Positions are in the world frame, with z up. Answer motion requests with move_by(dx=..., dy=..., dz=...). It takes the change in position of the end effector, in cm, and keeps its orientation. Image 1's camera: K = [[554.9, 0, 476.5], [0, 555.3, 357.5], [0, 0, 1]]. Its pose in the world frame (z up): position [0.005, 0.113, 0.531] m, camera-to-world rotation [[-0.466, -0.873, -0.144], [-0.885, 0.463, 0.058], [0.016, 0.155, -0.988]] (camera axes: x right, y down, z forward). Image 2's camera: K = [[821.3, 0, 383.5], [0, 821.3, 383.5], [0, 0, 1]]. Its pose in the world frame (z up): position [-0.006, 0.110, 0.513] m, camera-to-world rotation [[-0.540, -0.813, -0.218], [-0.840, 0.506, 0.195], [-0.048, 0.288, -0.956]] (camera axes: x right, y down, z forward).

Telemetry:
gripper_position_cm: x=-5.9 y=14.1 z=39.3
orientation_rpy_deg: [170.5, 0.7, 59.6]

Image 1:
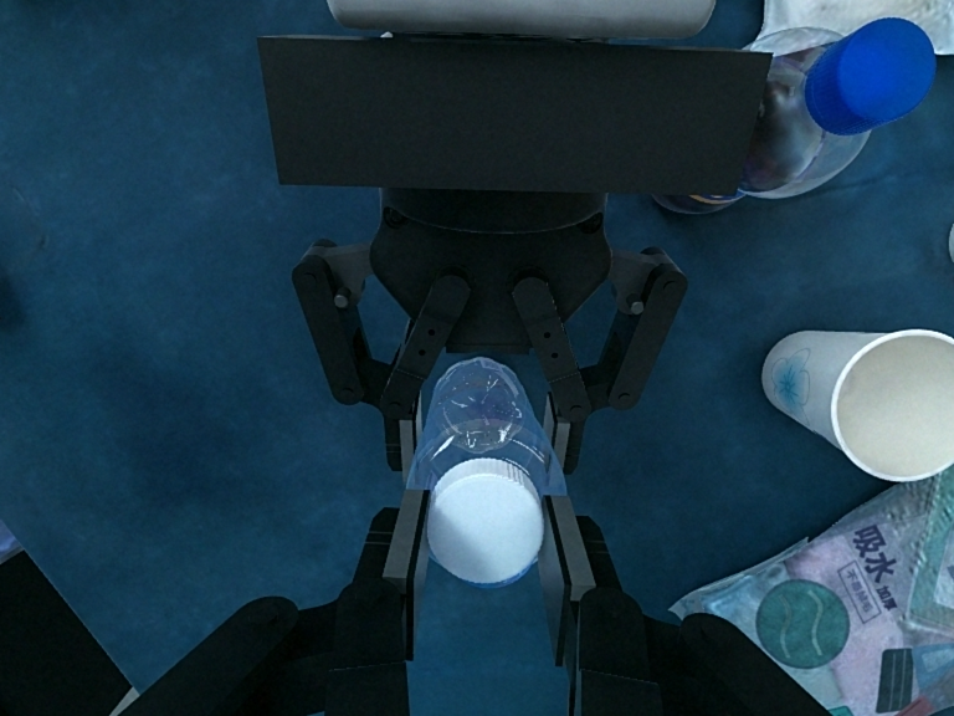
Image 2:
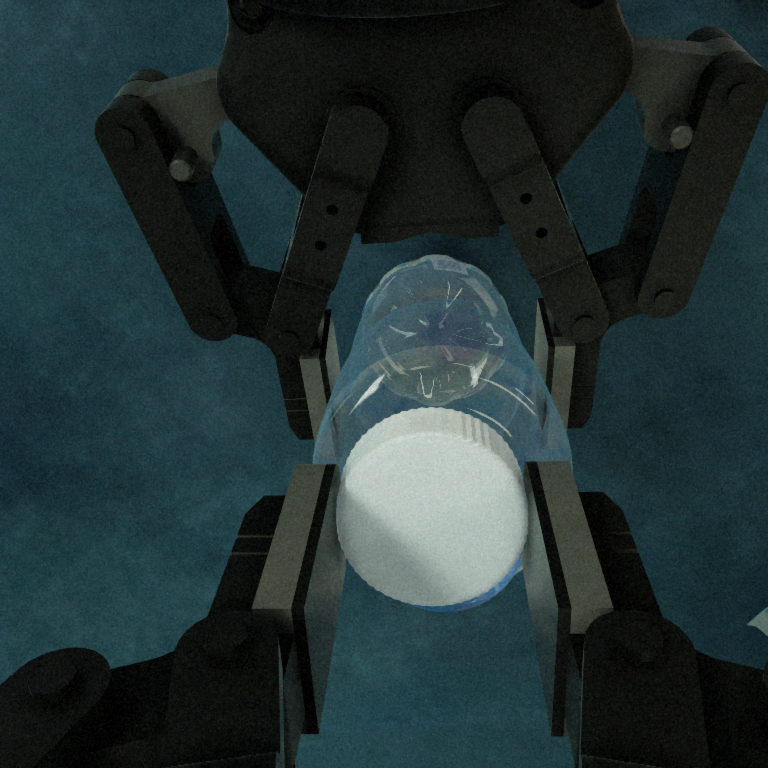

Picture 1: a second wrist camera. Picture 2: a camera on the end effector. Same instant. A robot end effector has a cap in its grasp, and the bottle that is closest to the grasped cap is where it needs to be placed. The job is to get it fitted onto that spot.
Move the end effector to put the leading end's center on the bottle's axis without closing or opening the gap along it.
move_by(dx=-1.1, dy=0.4, dz=0.0)
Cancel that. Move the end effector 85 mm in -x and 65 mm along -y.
move_by(dx=-8.5, dy=-6.5, dz=0.0)
